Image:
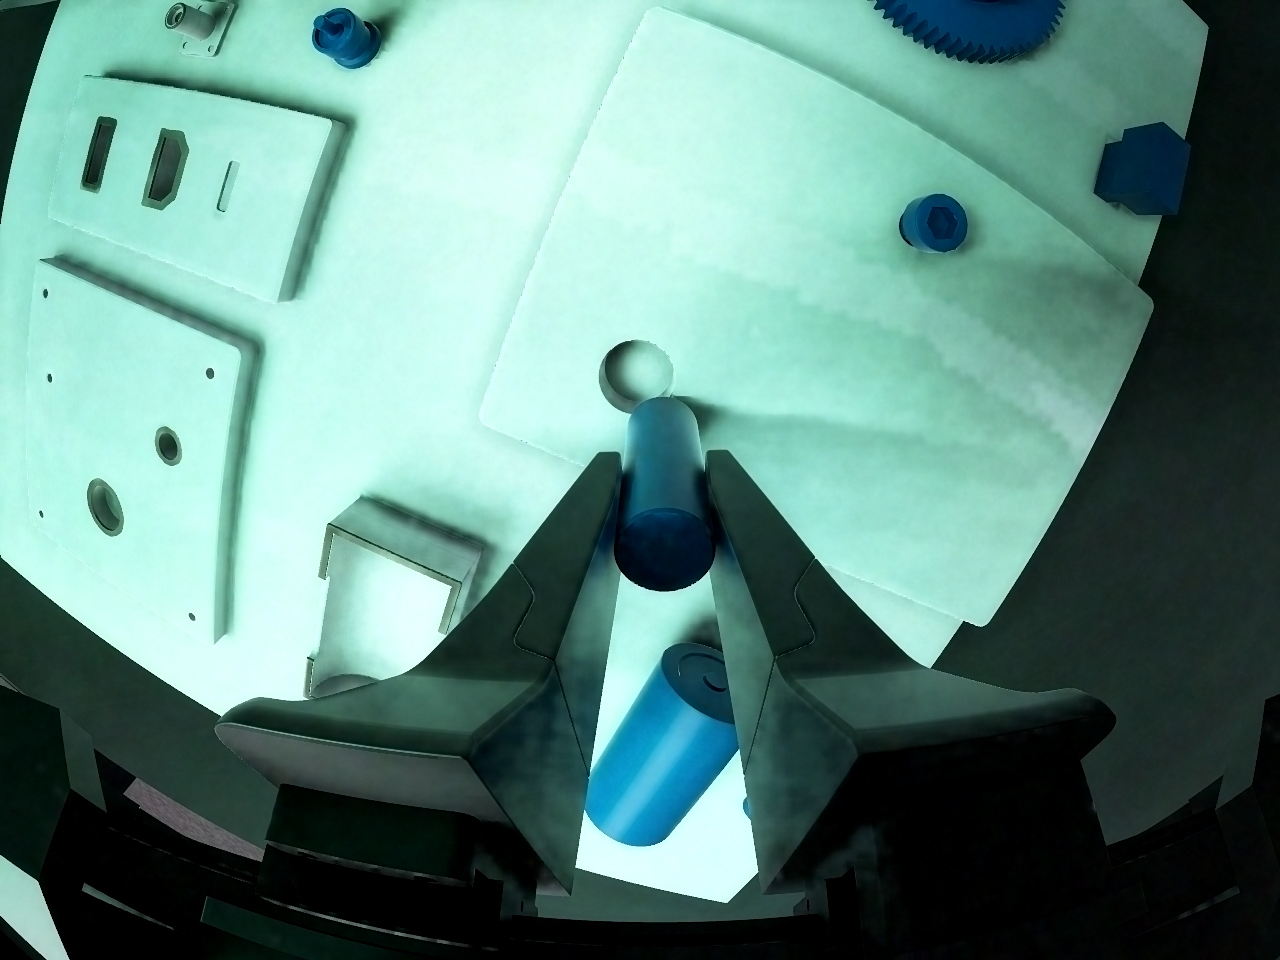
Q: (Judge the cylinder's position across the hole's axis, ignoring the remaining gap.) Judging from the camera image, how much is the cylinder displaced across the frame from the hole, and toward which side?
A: 5.8 mm toward the right
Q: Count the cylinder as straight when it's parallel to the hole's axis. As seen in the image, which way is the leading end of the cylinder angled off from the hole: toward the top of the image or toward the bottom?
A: top
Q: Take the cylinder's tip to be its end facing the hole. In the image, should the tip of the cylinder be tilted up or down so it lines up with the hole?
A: down
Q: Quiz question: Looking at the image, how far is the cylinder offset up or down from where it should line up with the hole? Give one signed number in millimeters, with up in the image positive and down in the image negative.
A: -11.4 mm
